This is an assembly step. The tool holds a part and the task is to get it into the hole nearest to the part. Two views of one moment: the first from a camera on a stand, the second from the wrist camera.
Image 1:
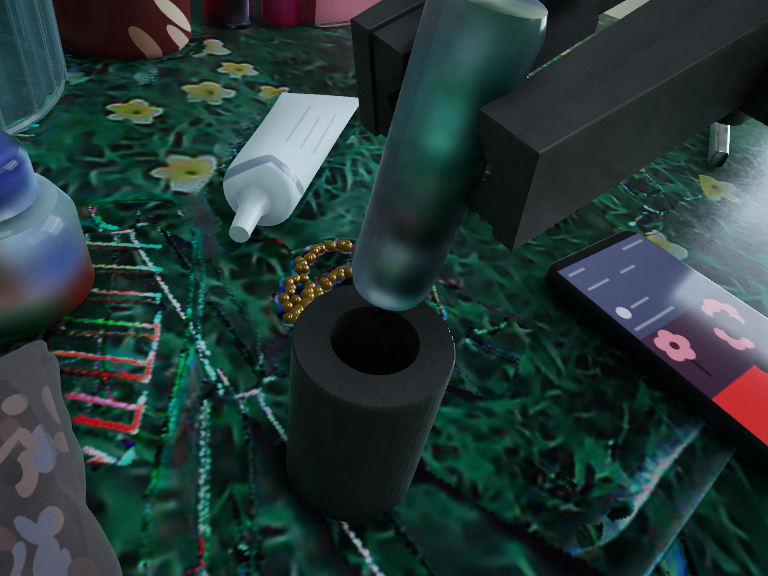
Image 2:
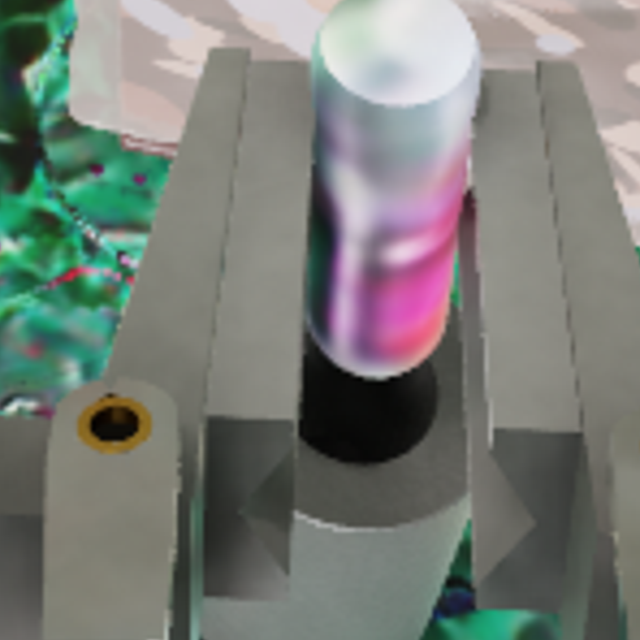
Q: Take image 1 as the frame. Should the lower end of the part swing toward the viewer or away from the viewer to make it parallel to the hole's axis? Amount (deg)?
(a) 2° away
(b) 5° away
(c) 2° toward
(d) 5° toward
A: c
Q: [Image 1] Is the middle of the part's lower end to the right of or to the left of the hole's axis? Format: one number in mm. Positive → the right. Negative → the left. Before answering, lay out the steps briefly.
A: Lower end at [389, 282], hole at [375, 338]
Gap along the axis ≈ 18.3 mm
Pushed straight in, it lands at [377, 338]
Its miss has a component of 2.2 px to the right
Scale that way ≈ 4.16 px/mm
Offset = 2.2 / 4.16 = 0.5 mm
Answer: 0.5
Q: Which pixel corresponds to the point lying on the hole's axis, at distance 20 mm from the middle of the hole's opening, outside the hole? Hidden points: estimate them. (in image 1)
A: [387, 277]
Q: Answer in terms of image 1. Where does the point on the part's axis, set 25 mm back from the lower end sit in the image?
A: [423, 189]
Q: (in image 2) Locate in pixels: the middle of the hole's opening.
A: [358, 387]
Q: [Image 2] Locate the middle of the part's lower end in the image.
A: [375, 319]
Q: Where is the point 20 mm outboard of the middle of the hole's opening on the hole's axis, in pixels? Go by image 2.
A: [379, 309]
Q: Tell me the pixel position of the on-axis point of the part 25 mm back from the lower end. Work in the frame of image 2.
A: [383, 215]
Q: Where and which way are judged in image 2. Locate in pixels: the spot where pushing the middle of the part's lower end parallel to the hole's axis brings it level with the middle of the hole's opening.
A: [356, 390]
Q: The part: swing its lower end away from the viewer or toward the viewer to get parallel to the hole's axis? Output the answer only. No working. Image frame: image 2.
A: Toward
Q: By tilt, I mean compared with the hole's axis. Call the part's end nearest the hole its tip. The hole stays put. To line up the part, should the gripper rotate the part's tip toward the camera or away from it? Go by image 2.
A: Rotate the tip 4° toward the camera.
